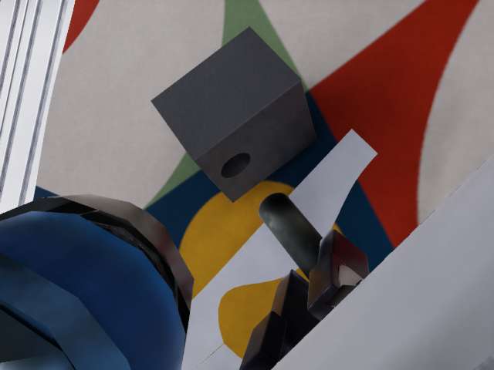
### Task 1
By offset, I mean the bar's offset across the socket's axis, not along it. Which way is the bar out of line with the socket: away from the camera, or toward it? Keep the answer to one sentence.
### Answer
It is out of line toward the camera.
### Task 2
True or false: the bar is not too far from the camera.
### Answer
True
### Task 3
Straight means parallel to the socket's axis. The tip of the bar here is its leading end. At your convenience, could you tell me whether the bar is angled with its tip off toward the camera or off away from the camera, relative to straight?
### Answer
Away
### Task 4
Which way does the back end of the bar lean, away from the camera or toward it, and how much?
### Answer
Toward the camera, 5 degrees.
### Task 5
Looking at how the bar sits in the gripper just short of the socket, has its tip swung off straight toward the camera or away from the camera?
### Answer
Its tip has swung 5° away from the camera.
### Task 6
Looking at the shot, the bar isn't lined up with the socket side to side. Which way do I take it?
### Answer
Left
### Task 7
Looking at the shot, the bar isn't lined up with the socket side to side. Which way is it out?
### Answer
Right
